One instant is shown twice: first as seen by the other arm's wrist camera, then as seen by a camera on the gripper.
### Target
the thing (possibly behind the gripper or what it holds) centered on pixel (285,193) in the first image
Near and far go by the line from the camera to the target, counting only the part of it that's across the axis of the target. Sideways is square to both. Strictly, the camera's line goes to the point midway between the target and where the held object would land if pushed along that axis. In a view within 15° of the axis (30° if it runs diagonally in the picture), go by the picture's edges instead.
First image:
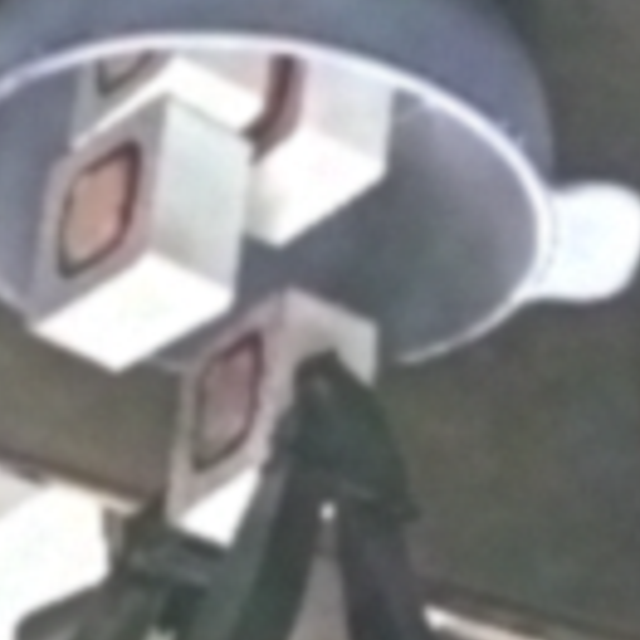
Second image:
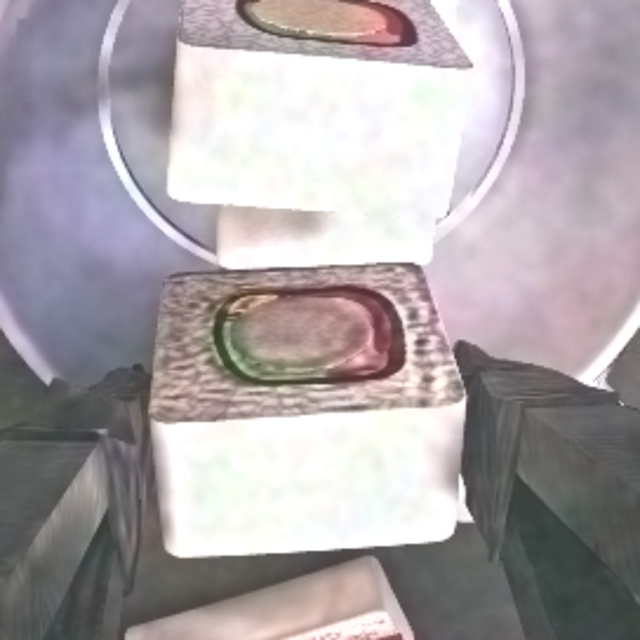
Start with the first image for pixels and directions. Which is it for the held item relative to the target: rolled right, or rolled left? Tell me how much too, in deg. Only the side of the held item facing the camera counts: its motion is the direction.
left, 1 degree
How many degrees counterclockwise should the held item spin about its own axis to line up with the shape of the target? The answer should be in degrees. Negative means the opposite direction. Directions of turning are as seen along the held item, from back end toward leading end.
-1
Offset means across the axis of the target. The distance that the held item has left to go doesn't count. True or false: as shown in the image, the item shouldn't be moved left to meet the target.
False
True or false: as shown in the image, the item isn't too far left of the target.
True
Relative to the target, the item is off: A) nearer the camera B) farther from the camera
B
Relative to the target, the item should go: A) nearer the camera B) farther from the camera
A
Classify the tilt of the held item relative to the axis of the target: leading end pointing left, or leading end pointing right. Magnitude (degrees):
0 degrees
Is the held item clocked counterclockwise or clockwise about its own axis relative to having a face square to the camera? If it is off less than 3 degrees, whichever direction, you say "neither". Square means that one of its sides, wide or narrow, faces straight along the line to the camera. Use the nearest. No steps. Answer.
clockwise
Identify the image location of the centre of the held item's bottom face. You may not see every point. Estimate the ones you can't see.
(280, 334)
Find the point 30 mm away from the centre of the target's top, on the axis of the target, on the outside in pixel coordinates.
(271, 329)
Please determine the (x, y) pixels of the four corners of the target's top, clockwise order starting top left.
(190, 211), (294, 132), (384, 175), (277, 250)
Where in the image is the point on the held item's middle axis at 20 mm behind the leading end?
(271, 427)
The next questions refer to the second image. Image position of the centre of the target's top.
(328, 212)
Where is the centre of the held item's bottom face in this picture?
(294, 328)
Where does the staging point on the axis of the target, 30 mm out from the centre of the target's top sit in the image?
(348, 304)
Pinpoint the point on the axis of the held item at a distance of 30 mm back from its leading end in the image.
(310, 451)
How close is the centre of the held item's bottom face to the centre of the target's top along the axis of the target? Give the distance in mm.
25.4 mm
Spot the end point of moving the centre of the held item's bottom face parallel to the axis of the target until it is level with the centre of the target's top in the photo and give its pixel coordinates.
(284, 249)
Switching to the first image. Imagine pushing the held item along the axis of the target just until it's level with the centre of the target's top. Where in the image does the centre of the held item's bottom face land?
(291, 221)
